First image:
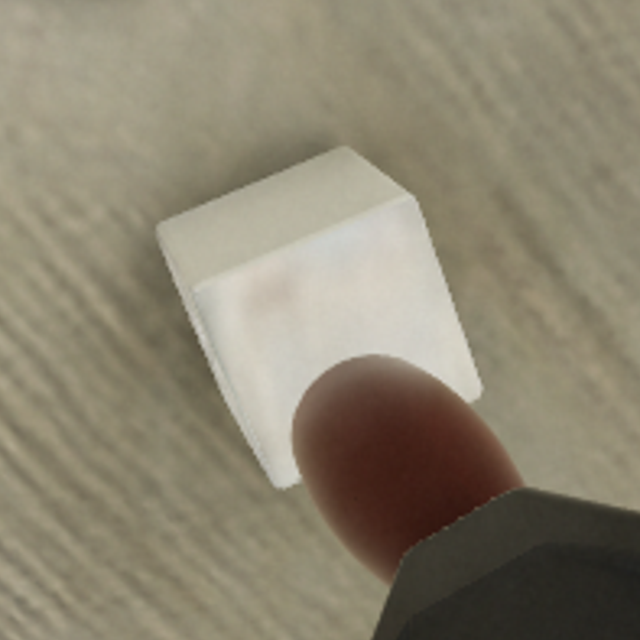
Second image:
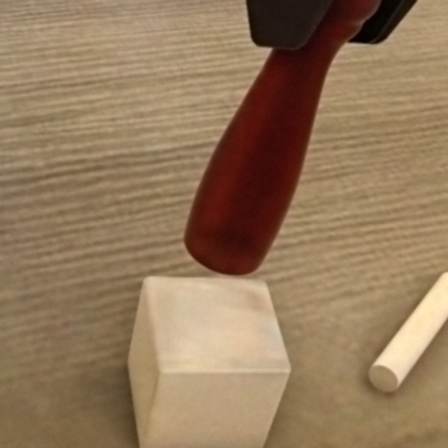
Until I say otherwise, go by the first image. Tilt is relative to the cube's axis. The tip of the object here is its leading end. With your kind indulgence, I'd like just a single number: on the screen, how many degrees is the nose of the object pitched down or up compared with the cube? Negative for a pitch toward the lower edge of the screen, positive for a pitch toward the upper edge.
-6.3°

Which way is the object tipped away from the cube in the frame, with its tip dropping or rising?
dropping

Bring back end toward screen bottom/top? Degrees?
Toward screen bottom, 6.3°

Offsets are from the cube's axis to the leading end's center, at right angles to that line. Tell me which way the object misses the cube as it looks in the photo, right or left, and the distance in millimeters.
Left, 2.9 millimeters

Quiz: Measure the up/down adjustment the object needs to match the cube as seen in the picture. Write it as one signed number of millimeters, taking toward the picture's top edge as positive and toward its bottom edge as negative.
+2.3 mm

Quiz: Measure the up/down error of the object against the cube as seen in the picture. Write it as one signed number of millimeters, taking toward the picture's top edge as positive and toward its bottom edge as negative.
-2.3 mm

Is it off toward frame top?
No

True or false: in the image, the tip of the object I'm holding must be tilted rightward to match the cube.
False

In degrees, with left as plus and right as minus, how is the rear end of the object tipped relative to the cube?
+3.4°
